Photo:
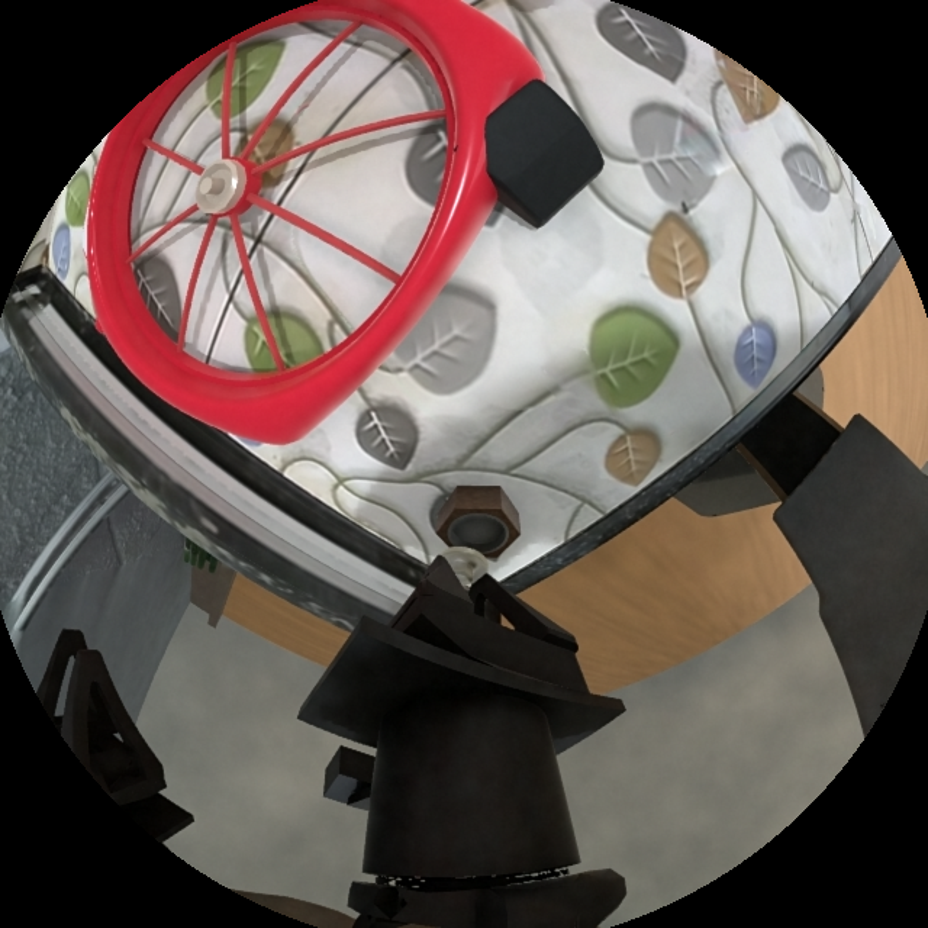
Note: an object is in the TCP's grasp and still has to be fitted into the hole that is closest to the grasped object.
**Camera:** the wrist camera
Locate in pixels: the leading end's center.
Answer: (462, 563)
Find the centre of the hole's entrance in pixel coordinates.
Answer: (478, 535)
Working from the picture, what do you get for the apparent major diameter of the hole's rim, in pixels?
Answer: 55
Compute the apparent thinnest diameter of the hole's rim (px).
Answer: 36
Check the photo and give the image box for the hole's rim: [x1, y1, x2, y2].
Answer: [450, 515, 505, 552]
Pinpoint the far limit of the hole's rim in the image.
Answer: (477, 552)
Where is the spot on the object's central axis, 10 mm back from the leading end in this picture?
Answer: (460, 577)
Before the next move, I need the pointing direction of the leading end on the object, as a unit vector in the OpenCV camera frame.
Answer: [0.14, -0.54, 0.83]
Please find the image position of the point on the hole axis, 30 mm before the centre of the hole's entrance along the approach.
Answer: (476, 578)
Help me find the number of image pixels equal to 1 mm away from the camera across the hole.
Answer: 1.2
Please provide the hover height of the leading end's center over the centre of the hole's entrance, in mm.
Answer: 11.8
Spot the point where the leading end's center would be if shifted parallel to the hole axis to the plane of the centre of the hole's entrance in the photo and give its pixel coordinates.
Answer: (463, 547)
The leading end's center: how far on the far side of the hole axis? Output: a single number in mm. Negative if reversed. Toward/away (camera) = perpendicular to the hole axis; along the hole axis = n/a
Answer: 11.8
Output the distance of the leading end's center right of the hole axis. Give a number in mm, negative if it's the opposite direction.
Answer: -8.0
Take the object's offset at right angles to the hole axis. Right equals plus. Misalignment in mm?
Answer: -8.0 mm
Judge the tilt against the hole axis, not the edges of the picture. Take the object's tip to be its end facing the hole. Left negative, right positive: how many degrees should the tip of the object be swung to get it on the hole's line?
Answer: -5.0°
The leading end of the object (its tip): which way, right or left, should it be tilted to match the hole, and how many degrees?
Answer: Left, 5.0°
